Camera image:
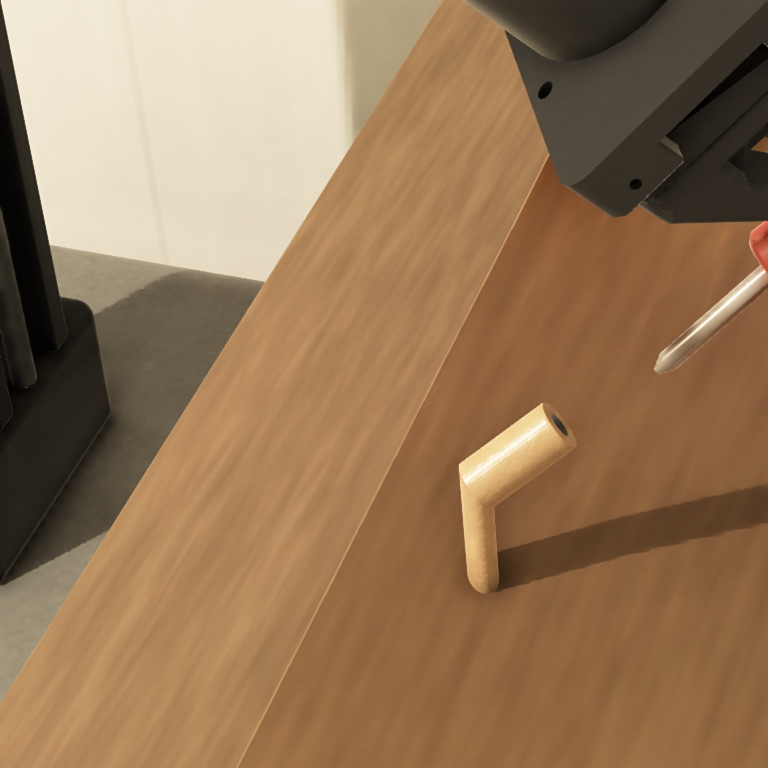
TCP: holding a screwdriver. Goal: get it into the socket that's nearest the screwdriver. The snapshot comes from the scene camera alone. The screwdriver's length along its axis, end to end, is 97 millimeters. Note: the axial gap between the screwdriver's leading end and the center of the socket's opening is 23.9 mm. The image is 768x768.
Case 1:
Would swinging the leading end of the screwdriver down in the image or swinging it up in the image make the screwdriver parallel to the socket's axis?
up

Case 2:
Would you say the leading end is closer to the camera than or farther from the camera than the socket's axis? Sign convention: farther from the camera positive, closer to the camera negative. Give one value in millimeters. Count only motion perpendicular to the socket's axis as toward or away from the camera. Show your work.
Leading end at (656, 371), socket at (559, 424)
Gap along the axis ≈ 23.9 mm
Pushed straight in, it lands at (571, 432)
Its miss has a component of 5.4 px farther from the camera
Scale that way ≈ 1.11 px/mm
Offset = 5.4 / 1.11 = 4.9 mm
Answer: 4.9
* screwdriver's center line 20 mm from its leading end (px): (724, 315)
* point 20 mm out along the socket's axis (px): (630, 373)
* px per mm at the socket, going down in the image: 4.5
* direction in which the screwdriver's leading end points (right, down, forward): [-0.72, 0.62, 0.33]
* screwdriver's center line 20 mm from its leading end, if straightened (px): (728, 319)
